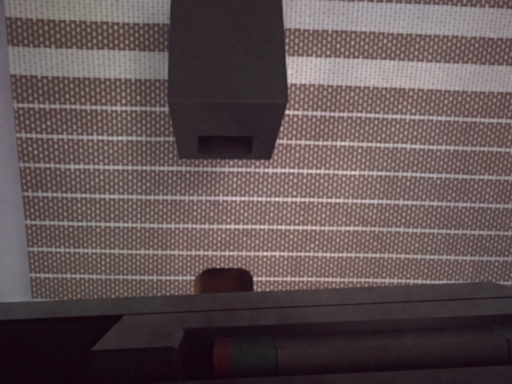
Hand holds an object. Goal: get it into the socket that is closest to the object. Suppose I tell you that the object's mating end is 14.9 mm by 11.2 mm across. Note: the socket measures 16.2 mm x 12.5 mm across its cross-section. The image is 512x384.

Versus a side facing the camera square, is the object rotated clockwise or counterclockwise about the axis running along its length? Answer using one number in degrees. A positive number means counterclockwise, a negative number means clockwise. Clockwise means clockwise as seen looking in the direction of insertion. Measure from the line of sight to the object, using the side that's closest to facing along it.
-17
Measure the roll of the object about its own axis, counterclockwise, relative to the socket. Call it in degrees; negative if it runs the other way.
-16
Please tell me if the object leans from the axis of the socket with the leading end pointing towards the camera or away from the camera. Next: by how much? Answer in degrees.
1° away
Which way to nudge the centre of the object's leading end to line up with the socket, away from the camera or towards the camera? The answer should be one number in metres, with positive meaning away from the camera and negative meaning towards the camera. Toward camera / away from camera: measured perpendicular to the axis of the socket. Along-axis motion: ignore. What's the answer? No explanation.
-0.0083
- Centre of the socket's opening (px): (225, 145)
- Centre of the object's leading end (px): (222, 270)
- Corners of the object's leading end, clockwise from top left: (193, 272), (203, 265), (252, 267), (240, 273)
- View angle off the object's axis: 80°
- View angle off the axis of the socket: 65°
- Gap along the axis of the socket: 0.0342 m
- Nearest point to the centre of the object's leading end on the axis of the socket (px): (226, 264)
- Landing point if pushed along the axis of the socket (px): (221, 157)
